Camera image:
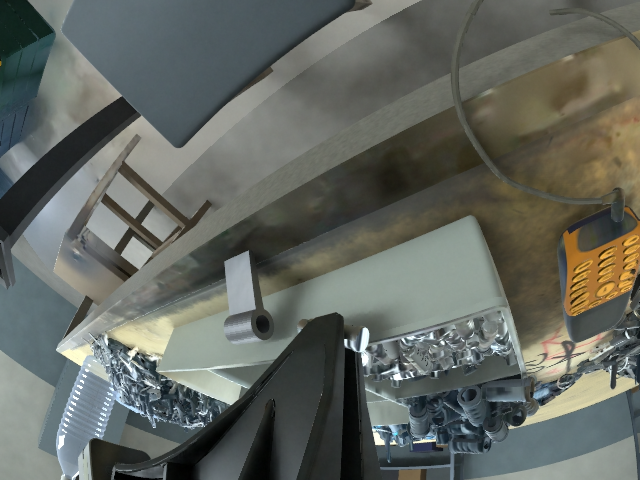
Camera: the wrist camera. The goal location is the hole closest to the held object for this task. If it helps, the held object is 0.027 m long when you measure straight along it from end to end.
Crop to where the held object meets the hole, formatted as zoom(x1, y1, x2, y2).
zoom(250, 200, 440, 390)
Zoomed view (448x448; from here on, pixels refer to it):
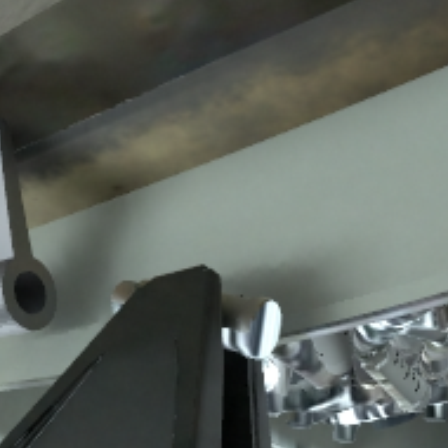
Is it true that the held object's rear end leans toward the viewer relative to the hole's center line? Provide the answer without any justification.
yes
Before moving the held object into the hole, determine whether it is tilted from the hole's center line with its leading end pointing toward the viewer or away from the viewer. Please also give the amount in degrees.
away, 6.7°
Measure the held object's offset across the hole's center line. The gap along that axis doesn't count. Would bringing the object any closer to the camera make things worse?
Yes
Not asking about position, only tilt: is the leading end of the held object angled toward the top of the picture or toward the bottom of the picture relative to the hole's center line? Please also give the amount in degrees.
up, 18.3°
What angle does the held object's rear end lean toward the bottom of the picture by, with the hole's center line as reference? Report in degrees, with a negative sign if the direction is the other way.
18.3
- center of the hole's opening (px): (30, 292)
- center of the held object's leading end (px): (122, 298)
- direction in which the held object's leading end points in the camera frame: [-0.78, 0.02, 0.63]
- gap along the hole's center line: 27 mm
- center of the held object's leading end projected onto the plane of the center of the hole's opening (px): (9, 319)
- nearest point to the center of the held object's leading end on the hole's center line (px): (140, 268)
